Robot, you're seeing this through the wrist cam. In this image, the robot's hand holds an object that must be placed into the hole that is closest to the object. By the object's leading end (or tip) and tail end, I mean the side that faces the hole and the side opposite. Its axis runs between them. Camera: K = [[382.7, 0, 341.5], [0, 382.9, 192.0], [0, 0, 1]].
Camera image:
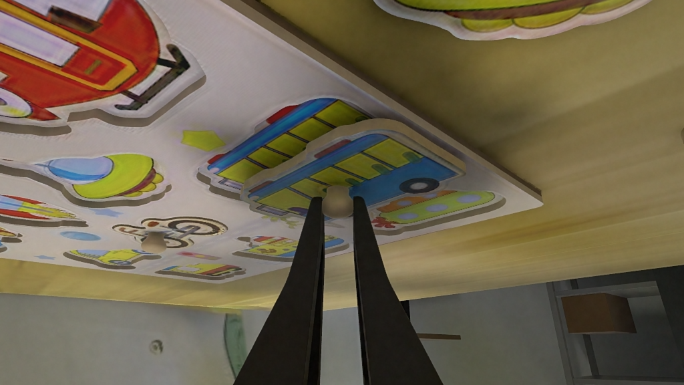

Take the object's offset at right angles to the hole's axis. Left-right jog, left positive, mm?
14.5 mm
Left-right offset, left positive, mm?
-14.5 mm
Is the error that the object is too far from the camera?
Yes
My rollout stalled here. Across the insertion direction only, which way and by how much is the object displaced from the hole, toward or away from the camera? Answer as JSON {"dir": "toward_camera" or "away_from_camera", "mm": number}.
{"dir": "away_from_camera", "mm": 4.4}
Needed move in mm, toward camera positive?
4.4 mm
